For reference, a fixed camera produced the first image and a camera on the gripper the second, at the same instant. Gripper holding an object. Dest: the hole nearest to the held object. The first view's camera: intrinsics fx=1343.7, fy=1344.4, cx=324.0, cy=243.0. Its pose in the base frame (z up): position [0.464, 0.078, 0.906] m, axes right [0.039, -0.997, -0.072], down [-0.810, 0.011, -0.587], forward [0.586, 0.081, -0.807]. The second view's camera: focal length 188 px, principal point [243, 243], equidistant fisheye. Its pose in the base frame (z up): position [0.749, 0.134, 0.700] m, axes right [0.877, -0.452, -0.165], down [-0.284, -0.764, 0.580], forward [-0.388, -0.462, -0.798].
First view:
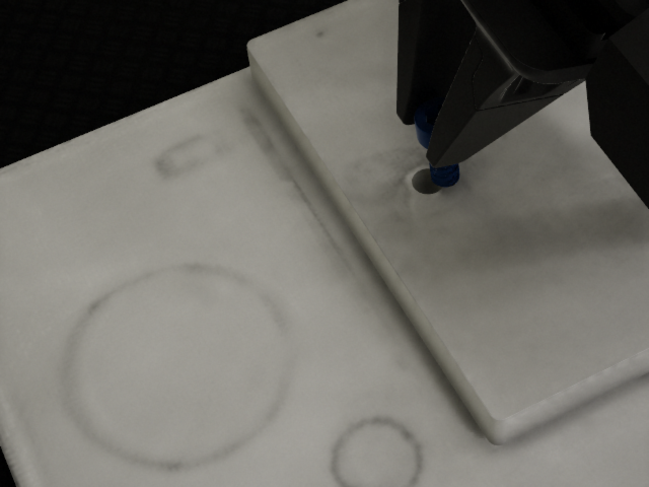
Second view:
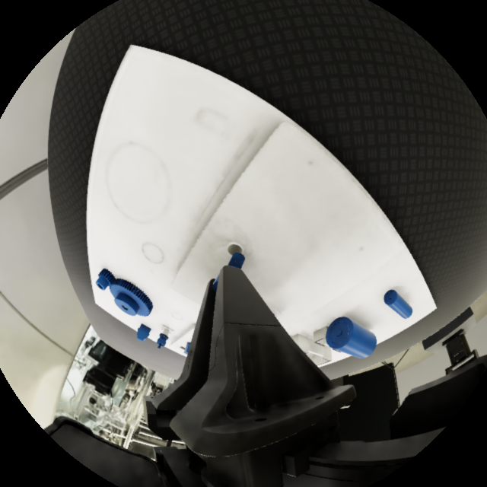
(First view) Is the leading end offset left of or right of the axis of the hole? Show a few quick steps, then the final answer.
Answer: Leading end at [445, 176], hole at [428, 181]
Gap along the axis ≈ 1.4 mm
Pushed straight in, it lands at [445, 179]
Its miss has a component of 17.4 px right
Scale that way ≈ 3.6 px/mm
Offset = 17.4 / 3.6 = 4.8 mm
Answer: right
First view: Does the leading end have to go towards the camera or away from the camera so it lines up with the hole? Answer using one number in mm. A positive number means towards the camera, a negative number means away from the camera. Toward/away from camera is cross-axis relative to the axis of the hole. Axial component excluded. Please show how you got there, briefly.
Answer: The first view: leading end at [445, 176], hole at [428, 181]
The second view: leading end at [238, 257], hole at [234, 250]
Let g be the gap along the axis, d the offset away from the first view's camera, and s the offset to the right in the first view
s ≈ 4.8 mm
In the first view it looks 1.2 mm out along the axis: 0.62 g + 0.78 d - 0.01 s = 1.2
In the second view it looks 3.4 mm out along the axis: 0.64 g - 0.52 d + 0.56 s = 3.4
Solving: g = 1.5 mm, d = 0.4 mm
Answer: 0.4
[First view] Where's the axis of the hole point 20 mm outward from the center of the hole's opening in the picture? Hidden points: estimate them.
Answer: [427, 134]
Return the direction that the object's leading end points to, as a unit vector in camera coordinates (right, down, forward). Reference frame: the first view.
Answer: [0.14, 0.53, 0.84]
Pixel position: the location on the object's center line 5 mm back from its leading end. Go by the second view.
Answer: [236, 262]
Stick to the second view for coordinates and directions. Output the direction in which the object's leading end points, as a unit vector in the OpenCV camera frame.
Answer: [0.25, -0.54, 0.80]
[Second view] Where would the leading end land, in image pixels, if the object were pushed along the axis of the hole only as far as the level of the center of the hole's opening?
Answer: [239, 256]
